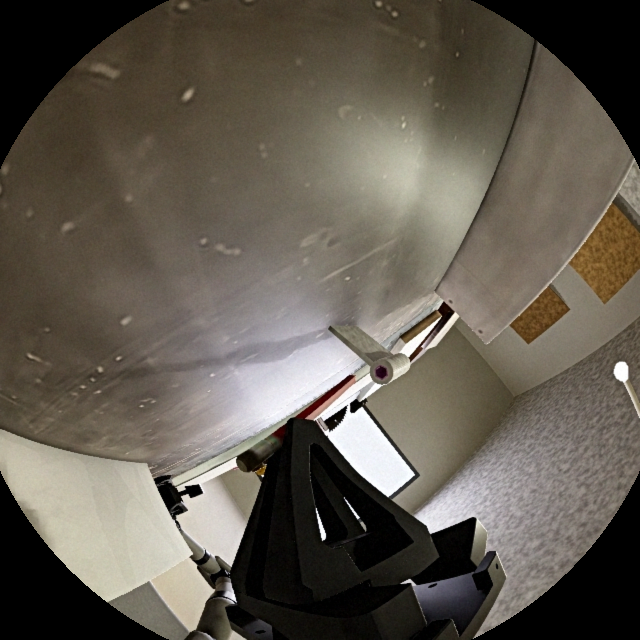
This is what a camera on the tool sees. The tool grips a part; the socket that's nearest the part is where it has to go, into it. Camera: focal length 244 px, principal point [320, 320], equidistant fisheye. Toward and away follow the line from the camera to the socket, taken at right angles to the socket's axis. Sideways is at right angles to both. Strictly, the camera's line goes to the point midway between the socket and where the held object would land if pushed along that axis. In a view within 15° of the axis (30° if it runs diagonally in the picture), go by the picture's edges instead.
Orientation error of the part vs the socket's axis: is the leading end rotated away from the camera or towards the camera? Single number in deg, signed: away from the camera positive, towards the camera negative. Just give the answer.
+3.5

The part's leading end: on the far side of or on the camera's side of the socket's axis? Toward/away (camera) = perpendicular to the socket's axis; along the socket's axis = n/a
far side

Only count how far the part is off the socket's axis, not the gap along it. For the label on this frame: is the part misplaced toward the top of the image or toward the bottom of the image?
Top

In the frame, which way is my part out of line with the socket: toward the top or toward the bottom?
top

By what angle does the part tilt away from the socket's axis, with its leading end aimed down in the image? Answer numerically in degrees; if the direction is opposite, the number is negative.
-9.8

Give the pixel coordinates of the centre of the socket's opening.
[381, 372]

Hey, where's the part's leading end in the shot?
[355, 375]

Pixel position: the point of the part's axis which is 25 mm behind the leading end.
[342, 386]

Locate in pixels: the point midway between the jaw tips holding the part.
[295, 423]

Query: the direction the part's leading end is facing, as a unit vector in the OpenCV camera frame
[0.47, -0.11, 0.87]

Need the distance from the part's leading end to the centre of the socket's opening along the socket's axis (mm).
19.8

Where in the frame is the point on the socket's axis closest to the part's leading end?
[371, 376]

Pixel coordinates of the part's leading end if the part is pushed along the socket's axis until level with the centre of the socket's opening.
[366, 371]
